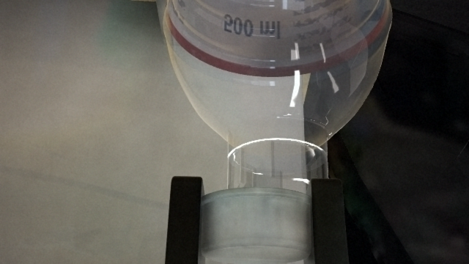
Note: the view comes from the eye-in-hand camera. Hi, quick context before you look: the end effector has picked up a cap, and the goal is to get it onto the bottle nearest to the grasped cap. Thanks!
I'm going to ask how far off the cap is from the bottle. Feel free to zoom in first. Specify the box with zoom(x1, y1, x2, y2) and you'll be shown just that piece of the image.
zoom(160, 34, 390, 264)
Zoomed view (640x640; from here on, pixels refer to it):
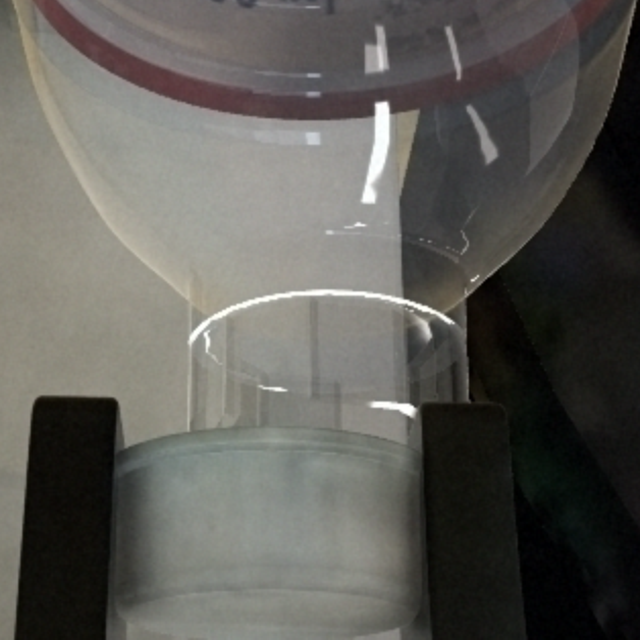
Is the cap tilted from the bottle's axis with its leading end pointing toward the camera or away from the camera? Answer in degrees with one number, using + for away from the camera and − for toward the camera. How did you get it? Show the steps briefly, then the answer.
If it were straight, the cap would be seen about 73° from end-on
It's seen about 74° from end-on
Its tail end leans 74 - 73 = 1° away from the camera, so its leading end points toward the camera
Answer: -1
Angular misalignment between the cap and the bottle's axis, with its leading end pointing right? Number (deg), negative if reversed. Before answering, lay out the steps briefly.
Leading end at [267, 474]
10 mm back along its center line: [268, 589]
If it were straight, that would be at [267, 589]
The difference has a component of 1.3 px right
At about 11.82 px/mm, that's 1.3 / 11.82 = 0.1 mm
Its tail end leans asin(0.1 / 10) = 1° that way, so its leading end points left
Answer: -1
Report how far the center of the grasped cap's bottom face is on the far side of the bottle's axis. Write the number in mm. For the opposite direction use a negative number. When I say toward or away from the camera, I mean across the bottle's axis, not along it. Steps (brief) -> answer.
Leading end at [267, 474], bottle at [327, 437]
Gap along the axis ≈ 4.1 mm
Pushed straight on, it lands at [268, 430]
Its miss has a component of 6.9 px toward the camera
Scale that way ≈ 3.54 px/mm
Offset = 6.9 / 3.54 = 1.9 mm
Answer: -1.9
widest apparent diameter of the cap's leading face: 336 px
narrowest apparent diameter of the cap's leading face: 91 px
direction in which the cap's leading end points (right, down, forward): [0.01, -0.92, 0.40]
